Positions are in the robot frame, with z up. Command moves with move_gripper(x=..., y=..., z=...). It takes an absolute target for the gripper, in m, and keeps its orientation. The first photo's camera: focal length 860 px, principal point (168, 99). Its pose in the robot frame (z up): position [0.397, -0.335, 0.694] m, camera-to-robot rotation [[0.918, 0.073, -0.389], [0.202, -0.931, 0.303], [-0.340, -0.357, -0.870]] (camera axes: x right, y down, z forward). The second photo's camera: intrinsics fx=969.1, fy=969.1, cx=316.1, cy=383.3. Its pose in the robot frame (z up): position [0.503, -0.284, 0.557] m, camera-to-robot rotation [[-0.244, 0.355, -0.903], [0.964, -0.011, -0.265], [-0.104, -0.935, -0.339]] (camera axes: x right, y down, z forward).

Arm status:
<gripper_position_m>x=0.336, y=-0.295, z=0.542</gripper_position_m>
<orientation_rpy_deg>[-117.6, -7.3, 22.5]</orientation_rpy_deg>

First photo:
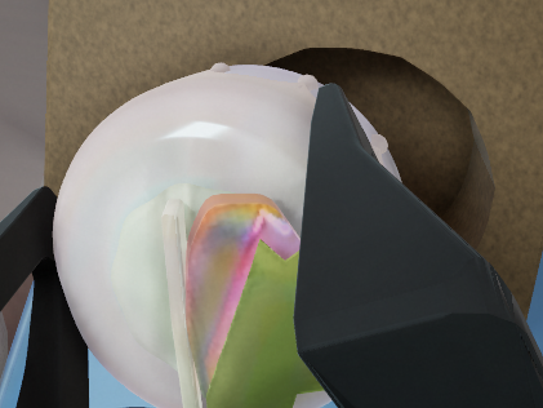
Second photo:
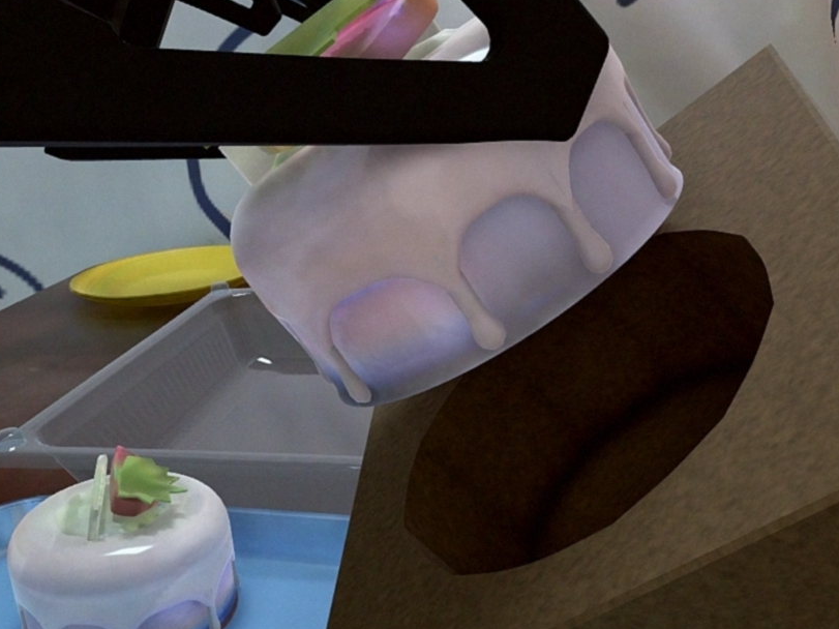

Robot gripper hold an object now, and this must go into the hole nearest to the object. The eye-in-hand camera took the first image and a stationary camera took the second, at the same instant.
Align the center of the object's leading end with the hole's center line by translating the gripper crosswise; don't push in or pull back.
move_gripper(x=0.354, y=-0.293, z=0.539)
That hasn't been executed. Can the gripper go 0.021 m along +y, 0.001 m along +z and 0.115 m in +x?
move_gripper(x=0.451, y=-0.274, z=0.543)
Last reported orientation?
[-117.6, -7.3, 22.5]
